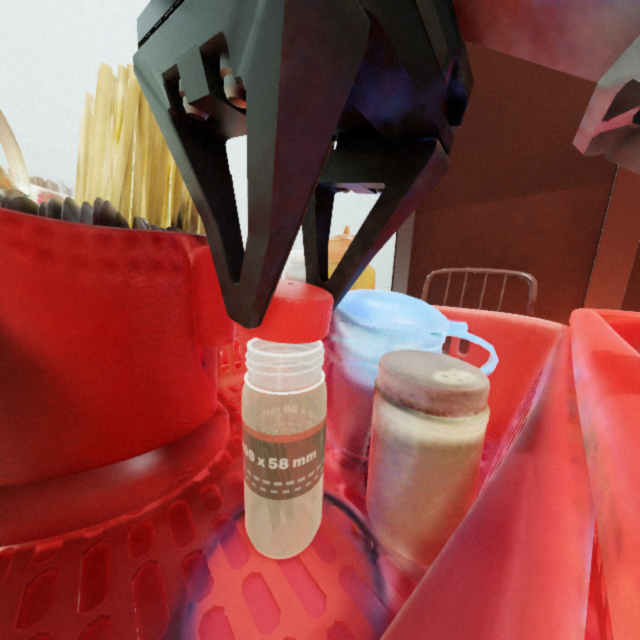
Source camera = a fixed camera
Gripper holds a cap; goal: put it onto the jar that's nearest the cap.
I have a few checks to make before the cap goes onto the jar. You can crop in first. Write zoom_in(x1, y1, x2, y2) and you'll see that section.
zoom_in(190, 250, 340, 400)
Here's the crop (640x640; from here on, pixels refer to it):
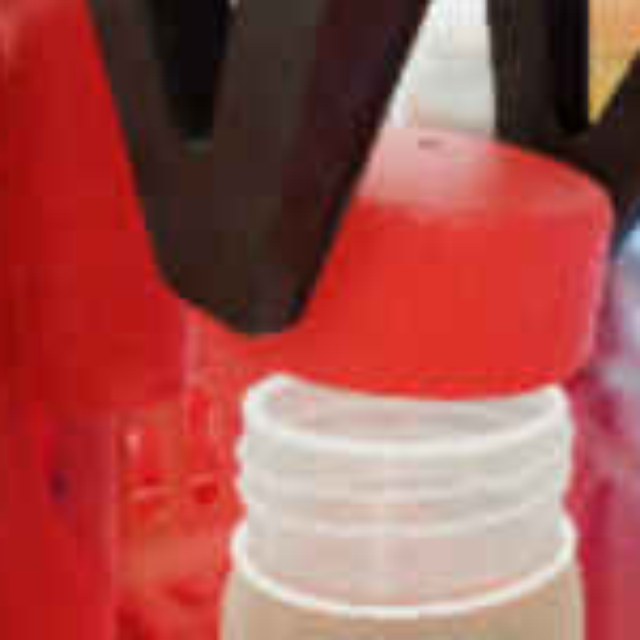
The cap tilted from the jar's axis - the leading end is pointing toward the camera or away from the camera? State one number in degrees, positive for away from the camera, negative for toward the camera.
9
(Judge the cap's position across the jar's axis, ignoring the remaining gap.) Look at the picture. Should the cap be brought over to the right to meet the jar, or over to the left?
right
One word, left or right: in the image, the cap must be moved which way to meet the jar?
right
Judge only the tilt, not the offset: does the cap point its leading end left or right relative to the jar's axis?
left
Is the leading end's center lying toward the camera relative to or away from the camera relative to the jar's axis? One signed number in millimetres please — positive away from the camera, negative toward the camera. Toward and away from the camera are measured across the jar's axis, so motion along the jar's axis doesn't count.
1.8
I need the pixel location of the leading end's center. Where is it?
[395, 312]
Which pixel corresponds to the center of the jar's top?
[409, 392]
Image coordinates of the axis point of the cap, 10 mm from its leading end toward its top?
[407, 223]
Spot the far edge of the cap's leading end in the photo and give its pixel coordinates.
[400, 254]
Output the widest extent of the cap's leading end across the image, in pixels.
410
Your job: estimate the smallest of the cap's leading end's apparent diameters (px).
144
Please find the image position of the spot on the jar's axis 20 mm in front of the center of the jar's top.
[410, 206]
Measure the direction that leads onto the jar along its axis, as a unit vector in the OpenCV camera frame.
[-0.04, 0.98, 0.19]
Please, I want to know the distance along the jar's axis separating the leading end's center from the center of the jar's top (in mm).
8.4
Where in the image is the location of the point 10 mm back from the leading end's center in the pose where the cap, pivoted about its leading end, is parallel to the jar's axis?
[395, 220]
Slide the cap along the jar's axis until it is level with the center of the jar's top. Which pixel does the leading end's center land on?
[394, 387]
